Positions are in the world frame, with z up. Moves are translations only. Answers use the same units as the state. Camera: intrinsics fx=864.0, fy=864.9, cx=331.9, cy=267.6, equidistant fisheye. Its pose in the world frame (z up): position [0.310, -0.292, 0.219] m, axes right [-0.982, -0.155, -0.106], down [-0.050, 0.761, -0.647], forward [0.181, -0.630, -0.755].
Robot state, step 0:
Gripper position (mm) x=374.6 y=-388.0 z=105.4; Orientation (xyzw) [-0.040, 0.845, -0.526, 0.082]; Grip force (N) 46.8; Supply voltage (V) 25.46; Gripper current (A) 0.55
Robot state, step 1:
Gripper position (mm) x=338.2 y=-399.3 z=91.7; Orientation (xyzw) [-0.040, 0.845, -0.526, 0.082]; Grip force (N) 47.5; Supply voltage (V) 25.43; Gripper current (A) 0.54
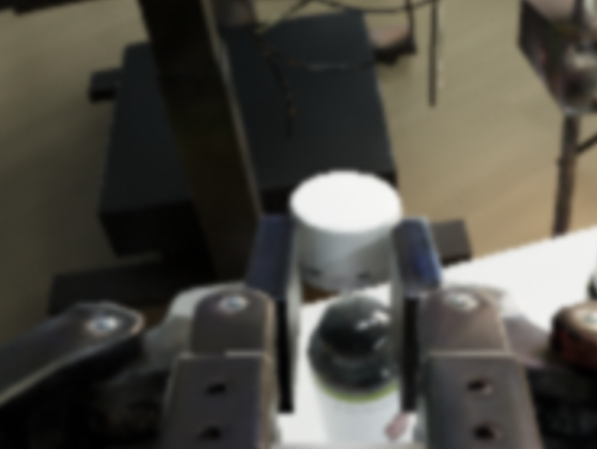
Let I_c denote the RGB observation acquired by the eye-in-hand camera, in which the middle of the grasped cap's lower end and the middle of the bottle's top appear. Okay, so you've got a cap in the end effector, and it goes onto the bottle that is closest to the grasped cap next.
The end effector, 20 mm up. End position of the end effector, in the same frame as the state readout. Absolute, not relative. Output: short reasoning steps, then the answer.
Now at x=338.2 y=-399.3 z=91.7
Move by x=0.0 y=0.0 z=20.0
x: 338.2 + 0.0 = 338.2
y: -399.3 + 0.0 = -399.3
z: 91.7 + 20.0 = 111.7
So: x=338.2 y=-399.3 z=111.7
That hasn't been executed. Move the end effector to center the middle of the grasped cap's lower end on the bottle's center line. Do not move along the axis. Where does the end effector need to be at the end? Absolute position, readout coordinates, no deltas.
x=337.8 y=-399.1 z=91.7
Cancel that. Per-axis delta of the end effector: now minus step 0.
x=-36.4 y=-11.3 z=-13.7
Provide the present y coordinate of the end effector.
-399.3
